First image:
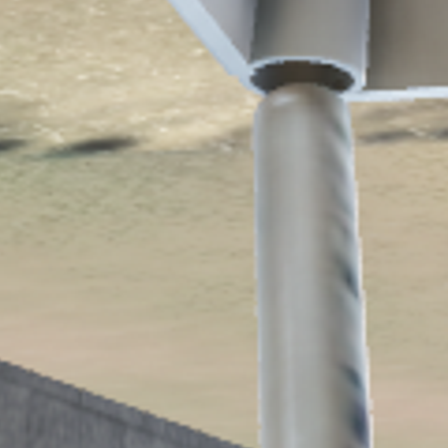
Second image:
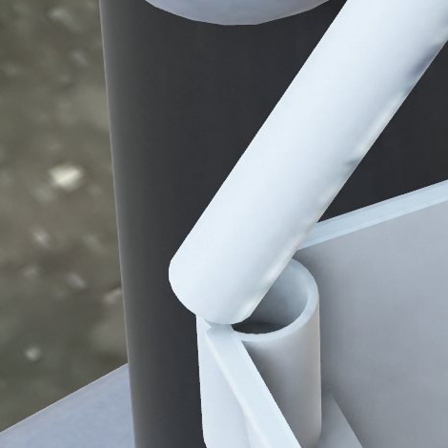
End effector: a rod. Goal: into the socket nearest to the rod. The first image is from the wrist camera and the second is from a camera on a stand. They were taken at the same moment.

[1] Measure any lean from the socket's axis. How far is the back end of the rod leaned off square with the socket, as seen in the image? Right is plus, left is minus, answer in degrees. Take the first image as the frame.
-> 3.5°
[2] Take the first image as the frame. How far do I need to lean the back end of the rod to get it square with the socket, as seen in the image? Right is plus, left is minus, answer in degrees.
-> -3.5°
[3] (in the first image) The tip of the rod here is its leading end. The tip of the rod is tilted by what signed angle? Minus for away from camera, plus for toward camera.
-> -26.7°
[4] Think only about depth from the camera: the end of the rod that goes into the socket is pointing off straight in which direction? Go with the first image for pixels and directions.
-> Away from the camera
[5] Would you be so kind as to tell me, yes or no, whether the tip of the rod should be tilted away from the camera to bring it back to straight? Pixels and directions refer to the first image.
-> No
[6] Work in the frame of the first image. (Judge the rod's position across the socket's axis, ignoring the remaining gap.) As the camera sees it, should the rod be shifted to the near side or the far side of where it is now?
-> the near side
